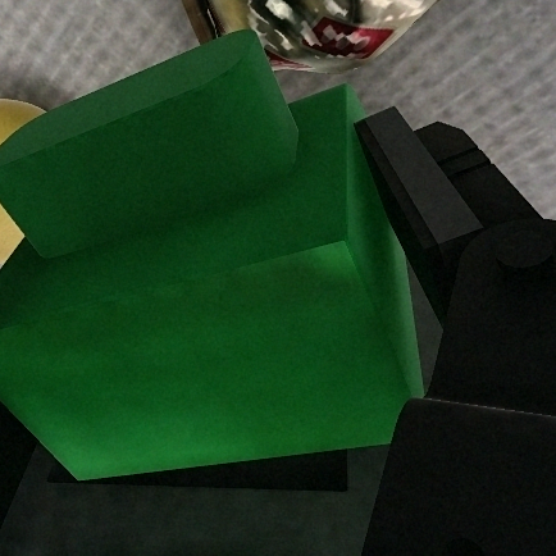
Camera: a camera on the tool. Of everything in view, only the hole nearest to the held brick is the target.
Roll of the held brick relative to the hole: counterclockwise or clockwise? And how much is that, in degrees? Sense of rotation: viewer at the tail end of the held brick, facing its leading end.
0°

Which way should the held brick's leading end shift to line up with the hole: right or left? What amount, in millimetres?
11.9 mm left

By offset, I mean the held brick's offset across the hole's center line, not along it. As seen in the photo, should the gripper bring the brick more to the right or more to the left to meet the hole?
It should bring it more to the left.

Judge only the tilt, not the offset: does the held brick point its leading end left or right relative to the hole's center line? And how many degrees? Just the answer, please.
11° right

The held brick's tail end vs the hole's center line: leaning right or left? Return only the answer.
Left

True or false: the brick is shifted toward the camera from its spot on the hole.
True

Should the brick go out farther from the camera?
Yes

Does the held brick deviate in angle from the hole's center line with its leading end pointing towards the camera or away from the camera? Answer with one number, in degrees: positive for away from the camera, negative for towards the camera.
-10

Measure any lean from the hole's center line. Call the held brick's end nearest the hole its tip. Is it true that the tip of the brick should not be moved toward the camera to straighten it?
Yes

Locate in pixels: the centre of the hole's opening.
(210, 362)

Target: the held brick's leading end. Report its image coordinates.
(254, 328)

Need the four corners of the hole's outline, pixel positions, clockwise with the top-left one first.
(122, 279), (341, 266), (347, 491), (45, 482)

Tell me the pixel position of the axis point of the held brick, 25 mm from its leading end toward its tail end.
(200, 234)

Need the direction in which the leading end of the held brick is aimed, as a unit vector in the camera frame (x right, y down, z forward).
[0.42, 0.77, 0.48]

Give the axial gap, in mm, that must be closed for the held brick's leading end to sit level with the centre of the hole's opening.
24.7 mm
